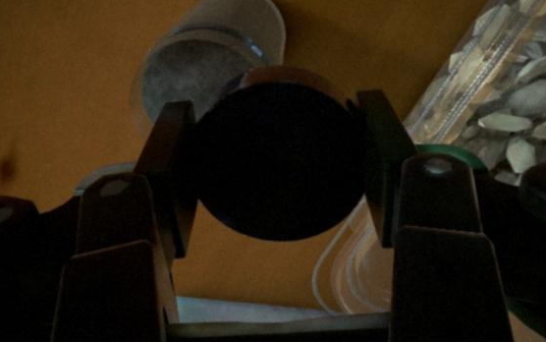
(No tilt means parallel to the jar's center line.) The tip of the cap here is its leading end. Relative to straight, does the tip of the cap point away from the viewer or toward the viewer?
toward
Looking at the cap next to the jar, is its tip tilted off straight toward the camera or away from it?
Its tip is tilted off toward the camera.
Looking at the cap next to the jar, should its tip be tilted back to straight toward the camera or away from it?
Its tip should be tilted back away from the camera.
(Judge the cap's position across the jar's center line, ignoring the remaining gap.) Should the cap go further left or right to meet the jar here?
left
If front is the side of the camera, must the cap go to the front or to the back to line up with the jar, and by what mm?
To the front, 1 mm.
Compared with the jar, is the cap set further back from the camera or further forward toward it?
Further back
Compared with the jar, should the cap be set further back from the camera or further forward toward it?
Further forward
